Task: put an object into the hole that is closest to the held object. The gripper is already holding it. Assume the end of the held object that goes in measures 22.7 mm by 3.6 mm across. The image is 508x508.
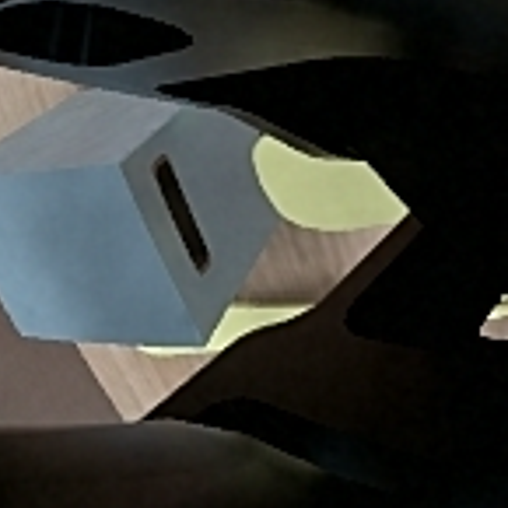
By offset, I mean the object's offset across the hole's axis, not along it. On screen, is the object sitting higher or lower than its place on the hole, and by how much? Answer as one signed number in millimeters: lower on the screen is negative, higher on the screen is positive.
+4.8 mm

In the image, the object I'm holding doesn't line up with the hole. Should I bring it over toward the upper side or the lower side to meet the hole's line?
lower

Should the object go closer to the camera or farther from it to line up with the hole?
Farther

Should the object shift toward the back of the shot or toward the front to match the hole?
Toward the back

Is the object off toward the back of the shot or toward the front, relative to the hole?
Toward the front

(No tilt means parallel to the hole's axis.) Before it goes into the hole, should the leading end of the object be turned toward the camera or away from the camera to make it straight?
toward

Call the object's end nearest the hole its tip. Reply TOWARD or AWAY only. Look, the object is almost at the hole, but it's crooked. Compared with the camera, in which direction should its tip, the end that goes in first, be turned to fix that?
TOWARD
